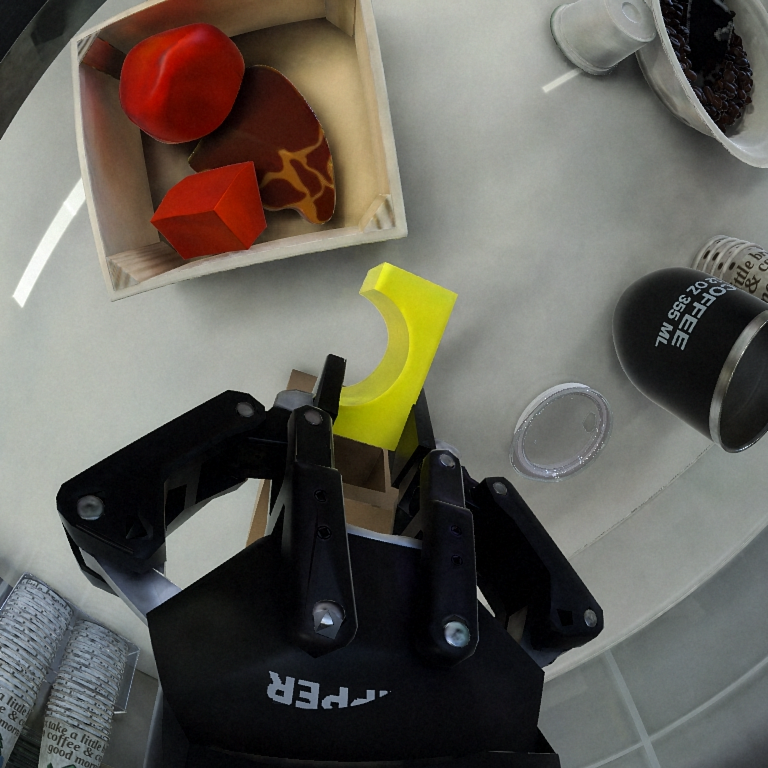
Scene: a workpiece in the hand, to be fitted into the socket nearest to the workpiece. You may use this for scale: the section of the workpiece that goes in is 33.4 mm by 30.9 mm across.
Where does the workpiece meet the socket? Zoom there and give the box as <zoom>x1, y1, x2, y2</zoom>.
<zoom>180, 220, 610, 650</zoom>
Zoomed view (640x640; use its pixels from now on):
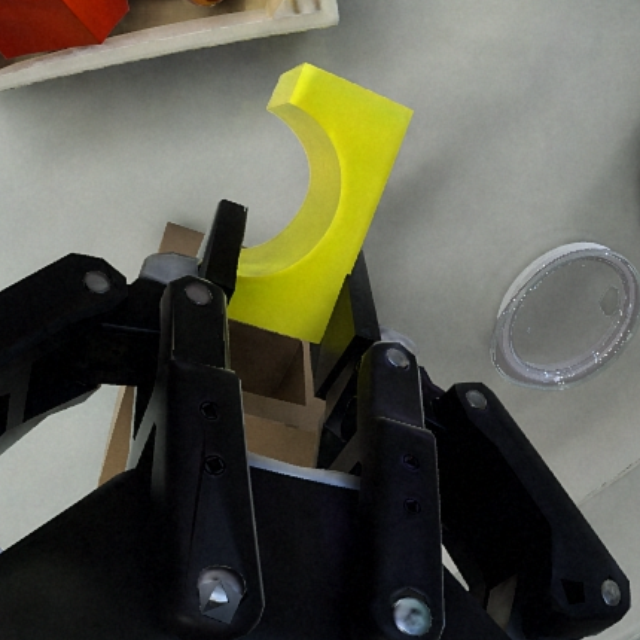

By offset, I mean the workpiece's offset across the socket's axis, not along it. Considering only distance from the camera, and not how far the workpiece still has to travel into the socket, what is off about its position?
It is too close to the camera

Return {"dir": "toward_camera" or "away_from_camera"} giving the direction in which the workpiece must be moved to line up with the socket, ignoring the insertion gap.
{"dir": "away_from_camera"}

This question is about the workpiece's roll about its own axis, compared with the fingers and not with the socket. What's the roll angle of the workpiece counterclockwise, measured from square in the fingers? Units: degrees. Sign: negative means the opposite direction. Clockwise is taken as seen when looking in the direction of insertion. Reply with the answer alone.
2

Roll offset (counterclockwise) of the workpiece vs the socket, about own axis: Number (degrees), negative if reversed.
0

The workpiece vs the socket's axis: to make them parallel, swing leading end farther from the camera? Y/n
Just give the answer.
yes

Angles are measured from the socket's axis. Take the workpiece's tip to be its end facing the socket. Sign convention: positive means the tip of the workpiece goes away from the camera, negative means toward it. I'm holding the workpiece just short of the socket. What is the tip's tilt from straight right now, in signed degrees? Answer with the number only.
-17
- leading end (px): (260, 312)
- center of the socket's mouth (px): (259, 359)
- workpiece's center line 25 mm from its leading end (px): (295, 223)
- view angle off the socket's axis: 56°
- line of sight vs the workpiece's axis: 78°
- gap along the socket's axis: 2.23 cm
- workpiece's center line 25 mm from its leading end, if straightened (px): (296, 230)
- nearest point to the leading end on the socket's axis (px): (286, 299)
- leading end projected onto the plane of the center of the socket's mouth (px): (233, 375)
